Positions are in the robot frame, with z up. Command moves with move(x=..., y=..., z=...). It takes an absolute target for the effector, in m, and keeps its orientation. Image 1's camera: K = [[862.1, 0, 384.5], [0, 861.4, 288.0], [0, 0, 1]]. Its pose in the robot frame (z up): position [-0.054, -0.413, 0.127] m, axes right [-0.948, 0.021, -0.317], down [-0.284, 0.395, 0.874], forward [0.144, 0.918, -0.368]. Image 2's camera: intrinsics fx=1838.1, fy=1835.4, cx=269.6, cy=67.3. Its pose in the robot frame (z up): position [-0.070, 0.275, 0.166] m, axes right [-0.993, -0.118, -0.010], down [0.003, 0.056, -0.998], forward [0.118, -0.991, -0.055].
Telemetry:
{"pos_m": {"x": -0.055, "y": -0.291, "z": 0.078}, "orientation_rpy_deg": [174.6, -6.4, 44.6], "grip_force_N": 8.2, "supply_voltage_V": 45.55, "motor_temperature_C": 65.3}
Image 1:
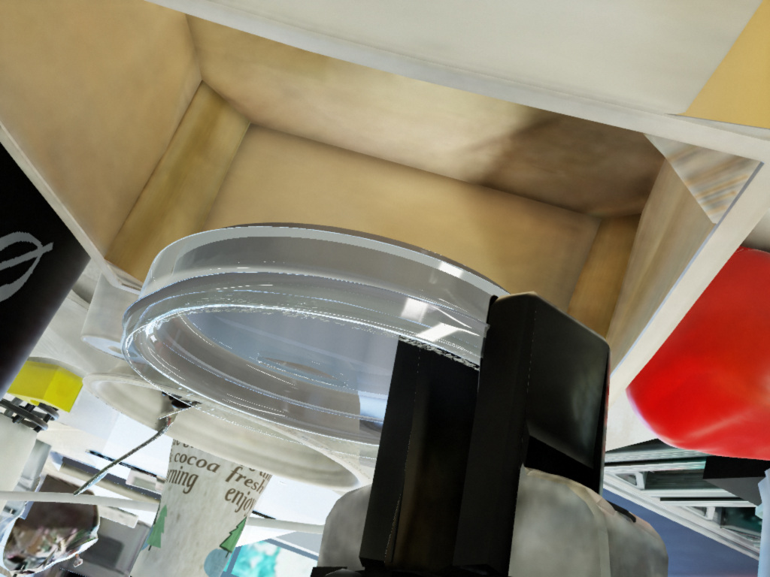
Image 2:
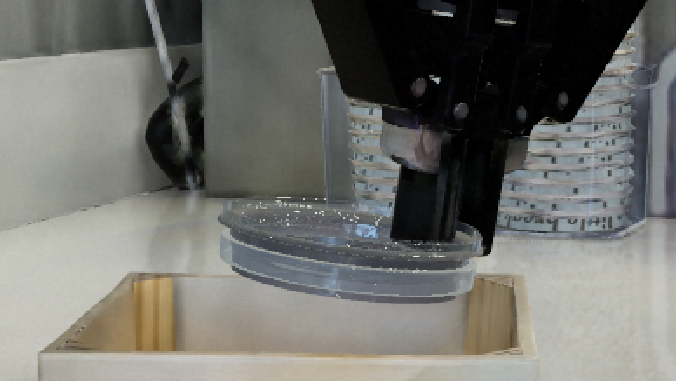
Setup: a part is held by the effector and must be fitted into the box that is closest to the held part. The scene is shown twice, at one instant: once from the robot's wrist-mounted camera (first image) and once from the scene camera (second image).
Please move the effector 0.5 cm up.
move(x=-0.055, y=-0.291, z=0.083)

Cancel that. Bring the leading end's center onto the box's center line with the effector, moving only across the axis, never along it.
move(x=-0.044, y=-0.293, z=0.078)
